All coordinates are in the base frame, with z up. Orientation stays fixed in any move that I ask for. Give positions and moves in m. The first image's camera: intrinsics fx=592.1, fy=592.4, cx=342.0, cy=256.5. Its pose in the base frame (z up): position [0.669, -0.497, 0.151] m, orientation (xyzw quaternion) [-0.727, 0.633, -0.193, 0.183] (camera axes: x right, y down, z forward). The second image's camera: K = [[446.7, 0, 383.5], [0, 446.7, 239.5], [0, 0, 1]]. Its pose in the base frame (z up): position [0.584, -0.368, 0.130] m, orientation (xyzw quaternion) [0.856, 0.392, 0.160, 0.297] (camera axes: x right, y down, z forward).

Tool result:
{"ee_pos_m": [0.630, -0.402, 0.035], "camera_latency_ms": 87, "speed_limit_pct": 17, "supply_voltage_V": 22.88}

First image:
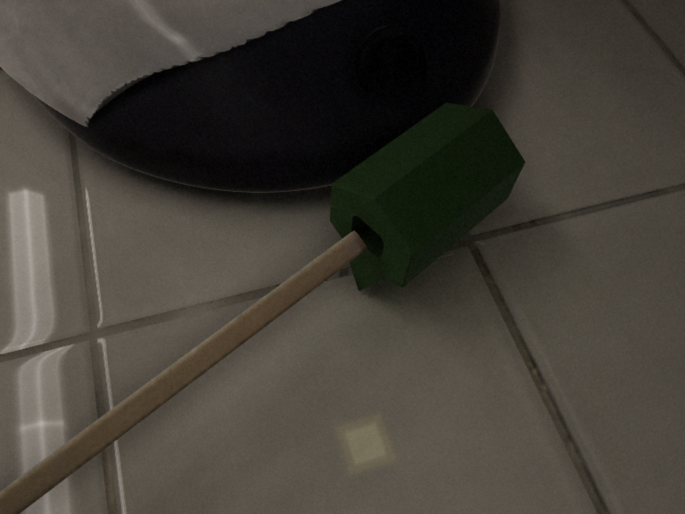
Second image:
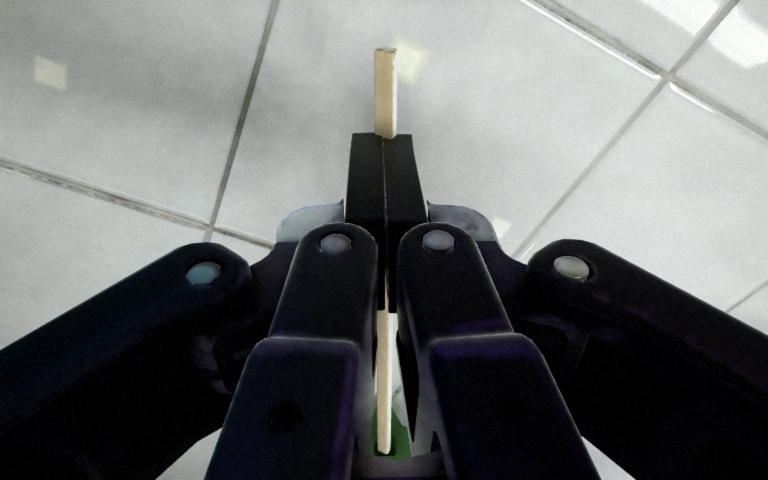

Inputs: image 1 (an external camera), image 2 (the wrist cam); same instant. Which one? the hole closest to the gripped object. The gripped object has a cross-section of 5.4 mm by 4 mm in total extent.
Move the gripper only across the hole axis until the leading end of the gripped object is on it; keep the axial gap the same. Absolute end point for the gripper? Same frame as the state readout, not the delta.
[0.630, -0.401, 0.032]
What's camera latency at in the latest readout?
87 ms
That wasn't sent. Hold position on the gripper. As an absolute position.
[0.630, -0.402, 0.035]
